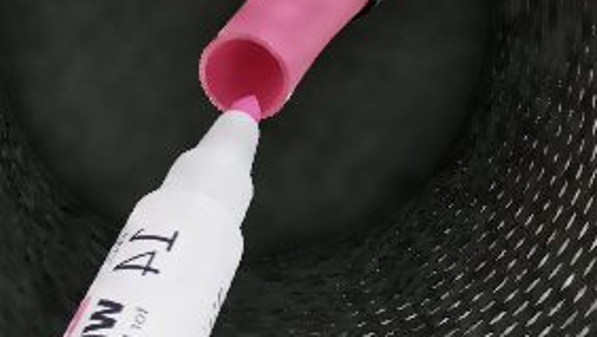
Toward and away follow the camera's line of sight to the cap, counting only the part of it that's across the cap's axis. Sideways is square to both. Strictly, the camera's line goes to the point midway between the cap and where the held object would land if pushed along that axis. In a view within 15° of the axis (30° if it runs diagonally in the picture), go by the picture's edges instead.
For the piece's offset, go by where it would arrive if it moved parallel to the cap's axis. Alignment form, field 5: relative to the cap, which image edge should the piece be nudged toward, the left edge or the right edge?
Left edge

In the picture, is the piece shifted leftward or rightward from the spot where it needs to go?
It's shifted rightward.

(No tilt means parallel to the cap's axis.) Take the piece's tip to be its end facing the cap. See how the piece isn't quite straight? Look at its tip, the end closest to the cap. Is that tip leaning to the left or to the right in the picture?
Left

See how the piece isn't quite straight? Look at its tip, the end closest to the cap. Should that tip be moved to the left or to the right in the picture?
Right

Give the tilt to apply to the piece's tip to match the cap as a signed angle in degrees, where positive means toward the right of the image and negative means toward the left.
+6°

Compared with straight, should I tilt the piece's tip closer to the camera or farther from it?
Farther from the camera.

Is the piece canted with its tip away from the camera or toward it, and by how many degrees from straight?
Tip toward the camera, 4°

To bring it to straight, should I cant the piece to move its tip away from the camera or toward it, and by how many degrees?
Tip away from the camera, 4°
